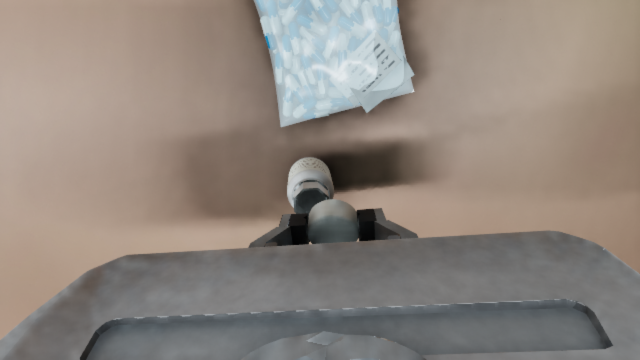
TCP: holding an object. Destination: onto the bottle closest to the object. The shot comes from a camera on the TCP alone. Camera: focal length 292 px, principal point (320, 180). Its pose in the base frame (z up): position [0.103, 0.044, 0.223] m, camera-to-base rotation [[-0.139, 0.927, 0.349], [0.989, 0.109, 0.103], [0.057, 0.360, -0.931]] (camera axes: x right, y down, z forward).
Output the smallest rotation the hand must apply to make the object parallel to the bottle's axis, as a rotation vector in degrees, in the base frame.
[-4, -15, 0]

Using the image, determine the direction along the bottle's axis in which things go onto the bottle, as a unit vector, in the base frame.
[0.00, 0.00, -1.00]

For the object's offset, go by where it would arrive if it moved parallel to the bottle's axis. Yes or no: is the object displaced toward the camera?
No

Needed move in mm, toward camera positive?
5 mm

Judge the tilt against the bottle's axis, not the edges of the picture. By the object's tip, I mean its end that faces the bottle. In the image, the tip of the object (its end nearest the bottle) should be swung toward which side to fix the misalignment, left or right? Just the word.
left

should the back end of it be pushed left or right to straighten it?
right

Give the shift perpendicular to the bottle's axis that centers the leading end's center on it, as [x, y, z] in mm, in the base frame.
[-1.2, -13.0, 0.0]

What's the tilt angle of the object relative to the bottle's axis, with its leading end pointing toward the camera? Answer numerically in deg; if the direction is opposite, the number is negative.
+14
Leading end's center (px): (333, 217)
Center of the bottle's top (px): (311, 204)
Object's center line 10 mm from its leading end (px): (333, 229)
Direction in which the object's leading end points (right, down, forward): [0.05, -0.58, 0.81]
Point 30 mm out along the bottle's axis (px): (313, 228)
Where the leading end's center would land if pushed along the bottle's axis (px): (331, 208)
